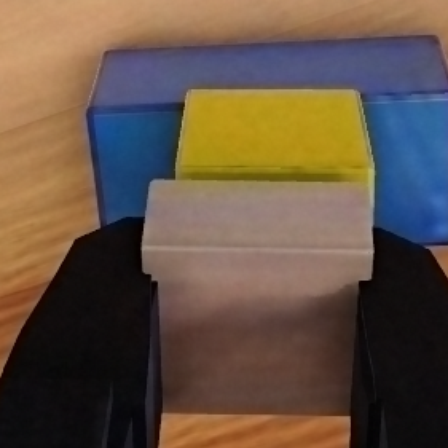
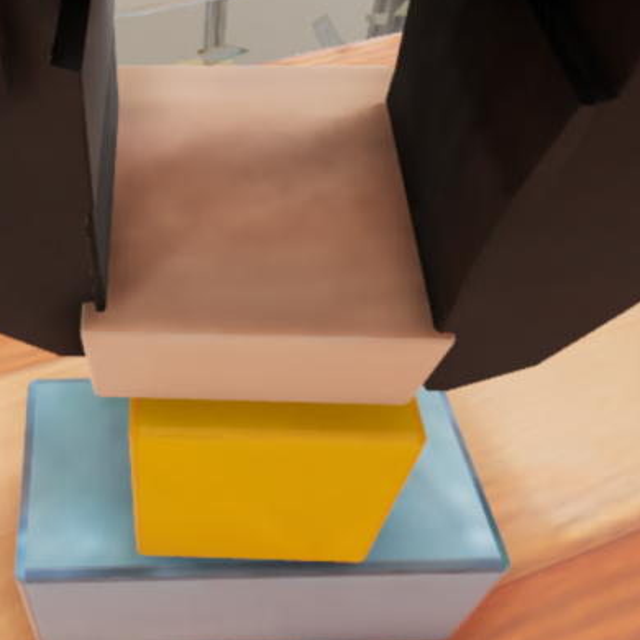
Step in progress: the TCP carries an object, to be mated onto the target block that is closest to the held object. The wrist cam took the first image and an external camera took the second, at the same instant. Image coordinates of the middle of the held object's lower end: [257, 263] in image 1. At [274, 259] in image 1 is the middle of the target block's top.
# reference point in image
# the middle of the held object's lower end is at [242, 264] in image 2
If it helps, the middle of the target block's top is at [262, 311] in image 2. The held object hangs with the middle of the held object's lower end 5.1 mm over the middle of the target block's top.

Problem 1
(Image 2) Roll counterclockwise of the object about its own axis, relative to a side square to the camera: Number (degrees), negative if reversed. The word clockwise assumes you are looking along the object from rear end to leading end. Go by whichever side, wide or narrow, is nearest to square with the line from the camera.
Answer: 11
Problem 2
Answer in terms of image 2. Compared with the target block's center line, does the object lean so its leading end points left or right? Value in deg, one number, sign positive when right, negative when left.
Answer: -2
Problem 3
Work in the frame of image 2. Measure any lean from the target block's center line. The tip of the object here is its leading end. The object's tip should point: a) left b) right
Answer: b
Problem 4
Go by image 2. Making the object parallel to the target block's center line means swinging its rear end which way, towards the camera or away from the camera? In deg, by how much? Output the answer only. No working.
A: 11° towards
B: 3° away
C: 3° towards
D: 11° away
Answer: D
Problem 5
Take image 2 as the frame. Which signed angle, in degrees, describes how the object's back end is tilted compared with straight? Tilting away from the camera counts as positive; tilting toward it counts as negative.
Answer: -11°
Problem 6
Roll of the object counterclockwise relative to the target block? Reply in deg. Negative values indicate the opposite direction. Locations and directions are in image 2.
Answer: -1
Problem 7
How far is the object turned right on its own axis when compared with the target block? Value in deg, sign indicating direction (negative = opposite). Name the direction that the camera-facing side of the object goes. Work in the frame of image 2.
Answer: -1
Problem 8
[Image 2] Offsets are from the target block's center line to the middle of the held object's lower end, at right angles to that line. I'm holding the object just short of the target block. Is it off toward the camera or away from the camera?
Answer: It's off away from the camera.
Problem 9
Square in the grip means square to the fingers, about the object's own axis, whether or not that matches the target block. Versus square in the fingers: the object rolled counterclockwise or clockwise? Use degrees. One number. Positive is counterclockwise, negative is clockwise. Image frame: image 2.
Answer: 0
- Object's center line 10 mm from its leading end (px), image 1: [257, 312]
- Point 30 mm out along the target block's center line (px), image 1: [275, 378]
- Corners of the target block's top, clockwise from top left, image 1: [173, 166], [376, 167], [370, 347], [178, 346]
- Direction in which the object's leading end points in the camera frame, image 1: [0.02, -0.56, 0.83]
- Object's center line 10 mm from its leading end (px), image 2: [251, 211]
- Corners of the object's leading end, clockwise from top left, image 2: [111, 153], [364, 154], [410, 407], [93, 398]
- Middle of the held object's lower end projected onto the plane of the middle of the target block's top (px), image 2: [238, 295]
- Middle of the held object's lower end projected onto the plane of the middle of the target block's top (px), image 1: [258, 246]
